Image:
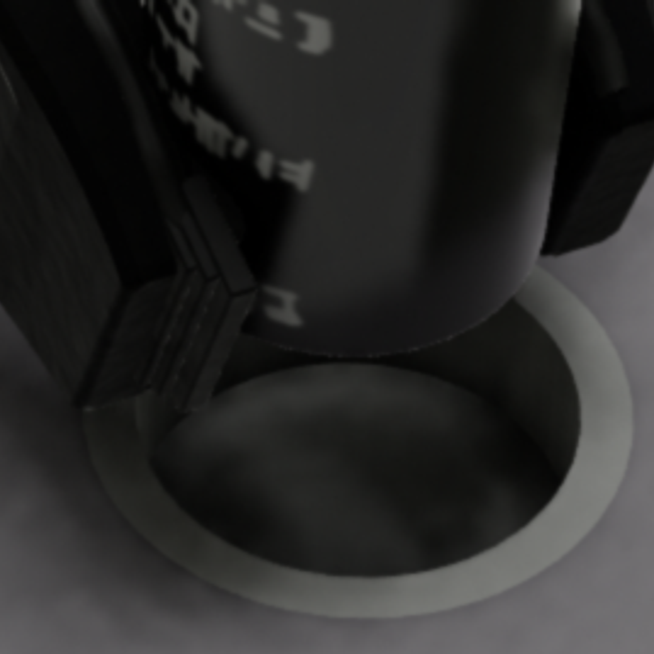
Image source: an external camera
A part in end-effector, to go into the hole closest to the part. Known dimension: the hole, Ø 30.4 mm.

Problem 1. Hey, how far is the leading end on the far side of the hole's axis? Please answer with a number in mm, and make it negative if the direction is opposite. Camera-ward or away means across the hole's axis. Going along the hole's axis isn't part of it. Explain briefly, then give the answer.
Leading end at (336, 210), hole at (358, 409)
Gap along the axis ≈ 18.2 mm
Pushed straight in, it lands at (328, 396)
Its miss has a component of 12.0 px away from the camera
Scale that way ≈ 10.77 px/mm
Offset = 12.0 / 10.77 = 1.1 mm
Answer: 1.1
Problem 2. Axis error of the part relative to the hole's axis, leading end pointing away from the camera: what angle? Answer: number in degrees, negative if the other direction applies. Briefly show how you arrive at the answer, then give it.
If it were straight, the part would be seen about 44° from end-on
It's seen about 43° from end-on
Its upper end leans 44 - 43 = 1° toward the camera, so its leading end points away from the camera
Answer: 1
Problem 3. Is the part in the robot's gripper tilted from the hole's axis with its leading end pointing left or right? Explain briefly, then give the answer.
Leading end at (336, 210)
10 mm back along its center line: (349, 107)
If it were straight, that would be at (341, 103)
The difference has a component of 7.8 px right
At about 15.33 px/mm, that's 7.8 / 15.33 = 0.5 mm
Its upper end leans asin(0.5 / 10) = 3° that way, so its leading end points left
Answer: left
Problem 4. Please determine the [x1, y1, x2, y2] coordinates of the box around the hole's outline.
[136, 249, 579, 576]
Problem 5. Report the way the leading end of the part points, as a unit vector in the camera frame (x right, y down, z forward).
[-0.13, 0.61, 0.78]
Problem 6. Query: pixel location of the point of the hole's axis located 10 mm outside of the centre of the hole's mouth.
(363, 309)
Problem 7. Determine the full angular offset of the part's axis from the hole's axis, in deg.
3
